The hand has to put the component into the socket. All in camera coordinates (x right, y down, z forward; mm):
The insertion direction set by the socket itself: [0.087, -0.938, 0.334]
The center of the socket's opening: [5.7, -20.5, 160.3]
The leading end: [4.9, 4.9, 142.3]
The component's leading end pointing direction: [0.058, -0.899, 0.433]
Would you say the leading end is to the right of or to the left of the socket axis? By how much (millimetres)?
Right, 1.9 mm
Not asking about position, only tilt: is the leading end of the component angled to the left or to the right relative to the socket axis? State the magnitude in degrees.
Left, 2°
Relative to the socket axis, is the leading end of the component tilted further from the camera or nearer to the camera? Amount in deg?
Further, 6°
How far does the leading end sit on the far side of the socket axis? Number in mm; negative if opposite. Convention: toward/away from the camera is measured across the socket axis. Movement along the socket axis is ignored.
-8.4
